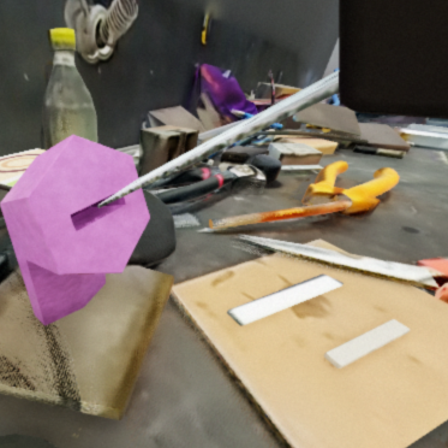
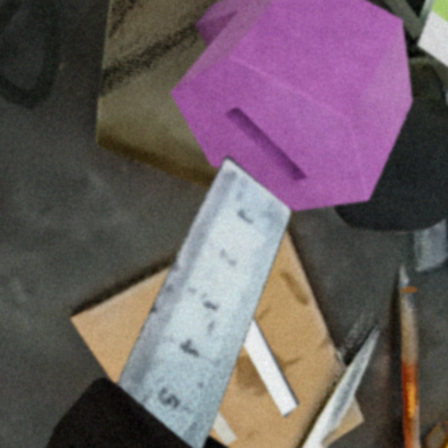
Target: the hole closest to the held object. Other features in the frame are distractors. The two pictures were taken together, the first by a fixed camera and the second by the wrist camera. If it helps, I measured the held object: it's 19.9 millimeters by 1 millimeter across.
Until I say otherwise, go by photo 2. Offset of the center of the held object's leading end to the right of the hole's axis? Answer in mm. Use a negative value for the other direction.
3.1
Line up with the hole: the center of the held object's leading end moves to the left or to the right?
left
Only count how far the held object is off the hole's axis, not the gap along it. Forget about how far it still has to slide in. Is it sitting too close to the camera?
Yes
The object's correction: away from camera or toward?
Away from the camera.
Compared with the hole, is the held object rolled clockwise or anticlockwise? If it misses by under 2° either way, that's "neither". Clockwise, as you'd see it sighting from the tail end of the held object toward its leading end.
anticlockwise
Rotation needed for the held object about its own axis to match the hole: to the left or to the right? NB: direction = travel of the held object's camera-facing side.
right
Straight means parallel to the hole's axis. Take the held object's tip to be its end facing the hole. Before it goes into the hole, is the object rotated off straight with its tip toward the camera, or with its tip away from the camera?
It's rotated with its tip away from the camera.
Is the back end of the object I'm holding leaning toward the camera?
Yes.
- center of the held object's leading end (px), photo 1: [118, 193]
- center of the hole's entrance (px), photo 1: [100, 209]
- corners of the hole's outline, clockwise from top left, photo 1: [69, 215], [121, 189], [126, 204], [76, 231]
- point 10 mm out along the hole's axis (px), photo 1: [118, 208]
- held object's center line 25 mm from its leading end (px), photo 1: [180, 161]
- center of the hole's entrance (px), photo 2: [267, 146]
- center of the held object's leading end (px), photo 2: [260, 182]
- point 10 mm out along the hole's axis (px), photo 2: [247, 178]
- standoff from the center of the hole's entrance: 10.9 mm
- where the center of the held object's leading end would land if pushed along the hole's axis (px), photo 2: [282, 145]
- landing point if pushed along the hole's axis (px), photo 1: [98, 196]
